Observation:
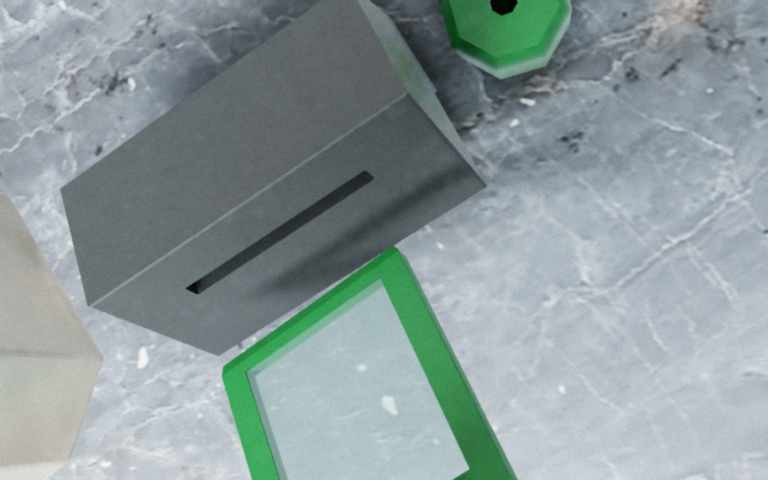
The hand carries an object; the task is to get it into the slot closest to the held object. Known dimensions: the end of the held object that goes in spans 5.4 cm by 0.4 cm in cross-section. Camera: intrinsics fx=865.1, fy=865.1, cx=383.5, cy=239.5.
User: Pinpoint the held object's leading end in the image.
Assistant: (308, 308)

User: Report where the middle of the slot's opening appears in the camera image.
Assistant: (278, 234)

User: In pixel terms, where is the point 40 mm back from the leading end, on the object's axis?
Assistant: (364, 453)

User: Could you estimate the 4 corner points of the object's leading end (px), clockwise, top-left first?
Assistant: (221, 365), (392, 243), (398, 249), (229, 369)

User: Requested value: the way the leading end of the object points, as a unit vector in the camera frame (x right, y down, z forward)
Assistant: [-0.35, -0.72, 0.60]

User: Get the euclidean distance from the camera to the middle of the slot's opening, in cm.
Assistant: 21.5 cm

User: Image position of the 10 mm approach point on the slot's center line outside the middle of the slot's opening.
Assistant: (291, 266)

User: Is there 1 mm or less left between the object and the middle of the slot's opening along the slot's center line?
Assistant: no

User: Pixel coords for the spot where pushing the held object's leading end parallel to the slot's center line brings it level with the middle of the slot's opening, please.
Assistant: (282, 242)

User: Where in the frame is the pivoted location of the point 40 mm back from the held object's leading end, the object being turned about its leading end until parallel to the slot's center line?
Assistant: (367, 460)

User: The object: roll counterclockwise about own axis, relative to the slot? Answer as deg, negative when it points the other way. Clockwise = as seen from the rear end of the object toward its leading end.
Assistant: 2

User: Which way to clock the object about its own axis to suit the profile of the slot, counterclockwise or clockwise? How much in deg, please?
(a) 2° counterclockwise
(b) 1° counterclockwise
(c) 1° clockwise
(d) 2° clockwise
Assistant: d

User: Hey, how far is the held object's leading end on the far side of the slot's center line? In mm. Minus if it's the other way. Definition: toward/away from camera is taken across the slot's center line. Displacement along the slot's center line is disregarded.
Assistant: 4.2

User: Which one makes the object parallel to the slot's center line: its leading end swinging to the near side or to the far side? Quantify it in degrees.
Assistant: near side, 6°

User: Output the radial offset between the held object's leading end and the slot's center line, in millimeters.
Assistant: 4.2 mm
